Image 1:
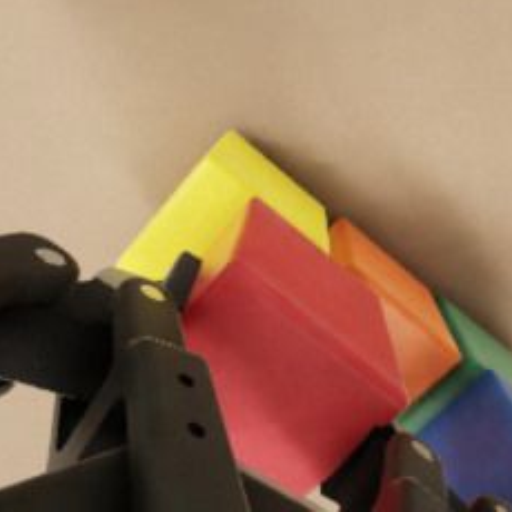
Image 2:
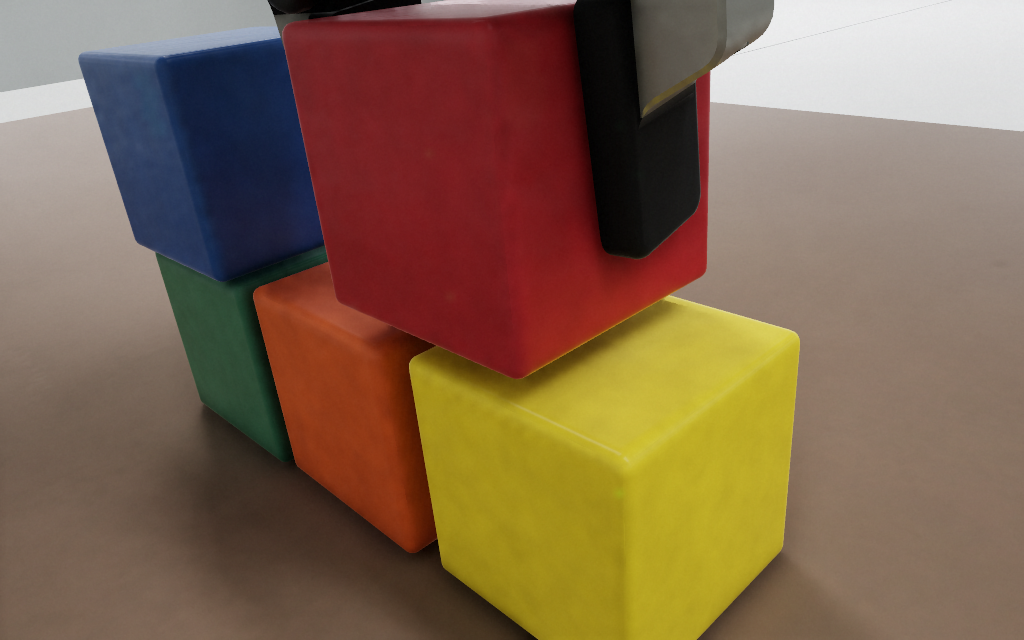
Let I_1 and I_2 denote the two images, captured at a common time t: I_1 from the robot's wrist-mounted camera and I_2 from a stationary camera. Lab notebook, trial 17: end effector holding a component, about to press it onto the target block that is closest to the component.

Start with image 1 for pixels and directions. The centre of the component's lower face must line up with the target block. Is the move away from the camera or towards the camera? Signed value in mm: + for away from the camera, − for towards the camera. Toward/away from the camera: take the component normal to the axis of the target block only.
-5.9

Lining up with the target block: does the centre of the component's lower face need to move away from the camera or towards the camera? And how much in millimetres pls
5.9 mm towards

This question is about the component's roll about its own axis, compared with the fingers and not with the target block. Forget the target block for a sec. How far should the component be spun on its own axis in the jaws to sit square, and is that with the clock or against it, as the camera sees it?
8 degrees against the clock

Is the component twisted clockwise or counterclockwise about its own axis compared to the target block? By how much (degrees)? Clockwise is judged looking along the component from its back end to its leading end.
0 degrees

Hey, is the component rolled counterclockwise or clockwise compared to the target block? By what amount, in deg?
0 degrees

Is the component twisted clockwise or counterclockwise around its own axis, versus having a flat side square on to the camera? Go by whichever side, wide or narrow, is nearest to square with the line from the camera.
clockwise
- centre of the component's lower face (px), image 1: [265, 301]
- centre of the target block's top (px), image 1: [220, 262]
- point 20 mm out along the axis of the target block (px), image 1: [209, 291]
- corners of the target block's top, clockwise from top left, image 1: [208, 153], [332, 256], [231, 360], [111, 268]
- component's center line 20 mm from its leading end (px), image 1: [260, 337]
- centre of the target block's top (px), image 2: [601, 343]
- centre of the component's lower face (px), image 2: [519, 291]
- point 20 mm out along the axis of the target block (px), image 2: [596, 235]
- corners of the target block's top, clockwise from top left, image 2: [403, 357], [587, 268], [804, 329], [623, 465]
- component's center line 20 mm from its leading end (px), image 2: [510, 186]
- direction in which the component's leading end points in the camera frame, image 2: [0.09, 0.90, 0.43]
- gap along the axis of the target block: 6.2 mm
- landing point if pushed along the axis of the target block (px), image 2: [522, 321]
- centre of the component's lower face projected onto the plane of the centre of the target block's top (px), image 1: [267, 292]

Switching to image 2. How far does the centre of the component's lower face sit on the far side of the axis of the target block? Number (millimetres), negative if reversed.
+11.0

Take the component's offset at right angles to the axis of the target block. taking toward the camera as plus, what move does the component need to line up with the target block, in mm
+11.0 mm

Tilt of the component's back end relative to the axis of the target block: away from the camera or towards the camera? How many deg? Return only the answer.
0 degrees
